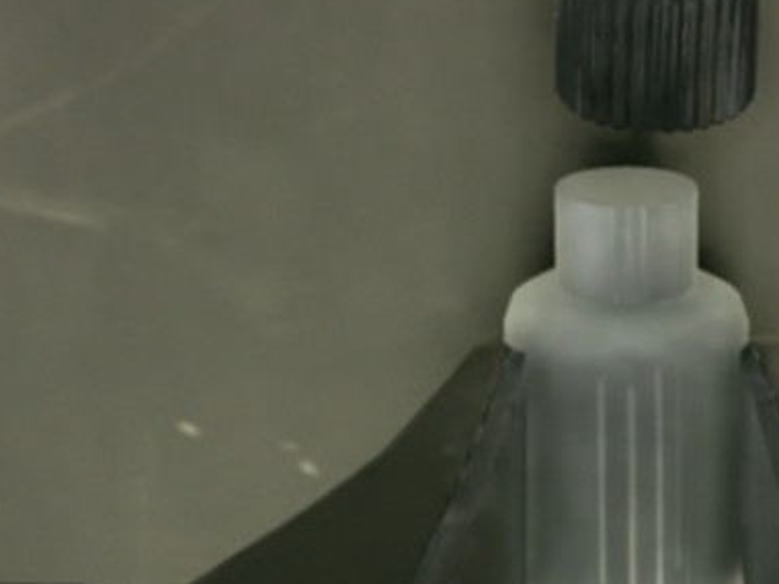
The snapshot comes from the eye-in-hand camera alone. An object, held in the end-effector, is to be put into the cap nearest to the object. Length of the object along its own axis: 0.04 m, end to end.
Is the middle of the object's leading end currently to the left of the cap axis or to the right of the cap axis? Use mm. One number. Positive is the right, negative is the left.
-2.1
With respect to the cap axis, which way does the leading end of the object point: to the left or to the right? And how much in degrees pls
Left, 1°
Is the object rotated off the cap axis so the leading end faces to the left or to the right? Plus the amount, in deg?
Left, 1°
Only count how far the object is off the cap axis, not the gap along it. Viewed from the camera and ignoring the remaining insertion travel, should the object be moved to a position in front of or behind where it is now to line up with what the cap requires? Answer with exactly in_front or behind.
in_front
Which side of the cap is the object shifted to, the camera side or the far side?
The far side, 2.9 mm.
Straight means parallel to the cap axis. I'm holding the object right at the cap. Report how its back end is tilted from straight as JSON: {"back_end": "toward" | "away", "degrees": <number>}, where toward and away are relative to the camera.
{"back_end": "toward", "degrees": 12}
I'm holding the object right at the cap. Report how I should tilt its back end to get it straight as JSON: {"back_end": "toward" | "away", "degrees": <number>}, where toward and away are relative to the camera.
{"back_end": "away", "degrees": 12}
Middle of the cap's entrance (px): (654, 93)
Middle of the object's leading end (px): (626, 186)
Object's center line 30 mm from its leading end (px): (625, 509)
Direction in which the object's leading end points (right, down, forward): [-0.01, -0.95, -0.32]
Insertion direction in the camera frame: [0.00, -0.86, -0.51]
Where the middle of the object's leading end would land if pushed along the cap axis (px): (628, 77)
